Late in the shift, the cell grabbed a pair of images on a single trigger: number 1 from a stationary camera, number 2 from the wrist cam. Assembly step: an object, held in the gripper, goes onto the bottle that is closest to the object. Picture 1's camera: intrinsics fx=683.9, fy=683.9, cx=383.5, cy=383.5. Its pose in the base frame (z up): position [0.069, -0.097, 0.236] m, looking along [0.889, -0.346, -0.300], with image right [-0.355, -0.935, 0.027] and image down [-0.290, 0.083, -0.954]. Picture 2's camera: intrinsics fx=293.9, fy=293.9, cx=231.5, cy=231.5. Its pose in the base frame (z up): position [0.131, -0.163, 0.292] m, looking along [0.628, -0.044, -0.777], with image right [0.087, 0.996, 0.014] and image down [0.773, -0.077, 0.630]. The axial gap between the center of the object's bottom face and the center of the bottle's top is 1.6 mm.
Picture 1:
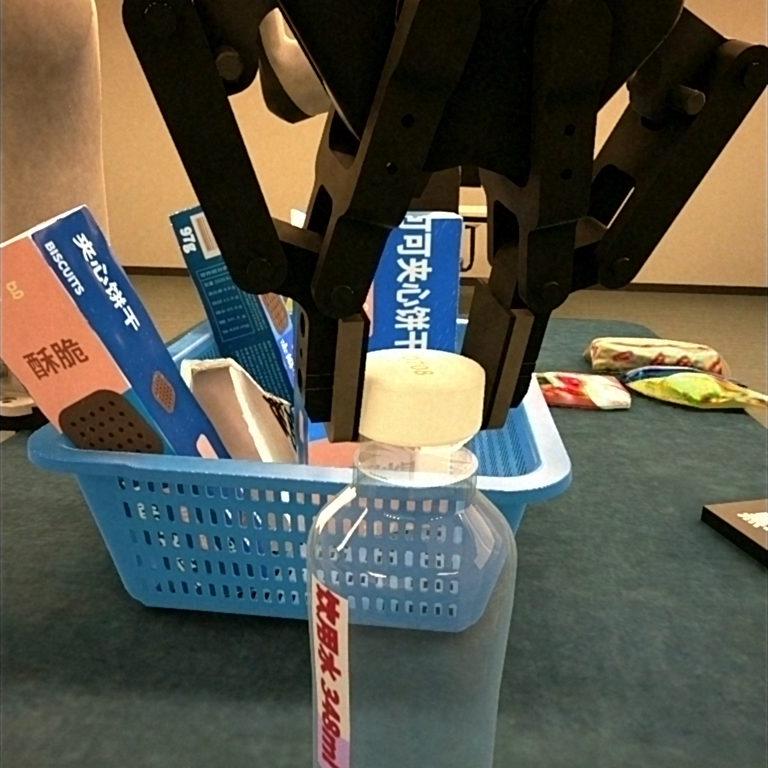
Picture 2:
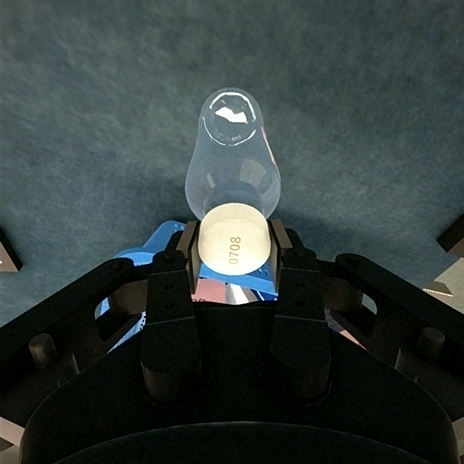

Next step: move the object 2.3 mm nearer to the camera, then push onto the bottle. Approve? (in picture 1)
Yes. It's already straight, so go ahead.
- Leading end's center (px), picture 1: (414, 423)
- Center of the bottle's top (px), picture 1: (416, 431)
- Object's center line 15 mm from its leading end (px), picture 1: (416, 370)
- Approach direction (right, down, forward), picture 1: [-0.03, 0.95, 0.30]
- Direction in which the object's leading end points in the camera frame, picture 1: [-0.03, 0.95, 0.31]
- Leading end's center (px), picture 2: (234, 230)
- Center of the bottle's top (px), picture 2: (234, 224)
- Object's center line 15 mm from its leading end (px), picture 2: (234, 249)
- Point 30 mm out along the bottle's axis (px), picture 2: (235, 265)
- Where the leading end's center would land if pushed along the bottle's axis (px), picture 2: (233, 228)
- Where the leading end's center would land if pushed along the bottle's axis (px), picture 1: (414, 428)
